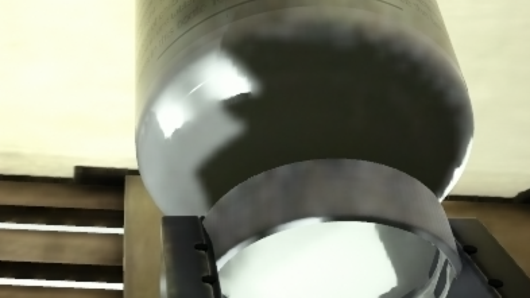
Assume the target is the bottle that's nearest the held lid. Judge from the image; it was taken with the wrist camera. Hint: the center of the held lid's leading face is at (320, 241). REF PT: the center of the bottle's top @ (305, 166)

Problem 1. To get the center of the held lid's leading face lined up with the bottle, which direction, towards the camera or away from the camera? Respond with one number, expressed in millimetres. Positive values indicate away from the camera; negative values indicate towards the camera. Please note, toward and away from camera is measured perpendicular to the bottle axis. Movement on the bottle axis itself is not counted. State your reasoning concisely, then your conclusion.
Leading end at (320, 241), bottle at (305, 166)
Gap along the axis ≈ 10.3 mm
Pushed straight on, it lands at (312, 192)
Its miss has a component of 27.2 px away from the camera
Scale that way ≈ 4.06 px/mm
Offset = 27.2 / 4.06 = 6.7 mm
=> -6.7
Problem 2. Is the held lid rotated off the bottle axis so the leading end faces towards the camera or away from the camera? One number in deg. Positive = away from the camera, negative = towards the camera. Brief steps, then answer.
Leading end at (320, 241)
10 mm back along its center line: (329, 294)
If it were straight, that would be at (329, 293)
The difference has a component of 0.1 px away from the camera
At about 3.93 px/mm, that's 0.1 / 3.93 = 0.0 mm
Its back end leans asin(0.0 / 10) = 0° that way
=> 0
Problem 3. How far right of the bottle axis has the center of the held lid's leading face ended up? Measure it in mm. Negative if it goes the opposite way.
0.3
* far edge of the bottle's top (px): (321, 263)
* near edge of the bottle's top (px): (285, 47)
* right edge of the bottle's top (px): (469, 142)
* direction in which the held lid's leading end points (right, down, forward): [0.02, -0.66, 0.75]
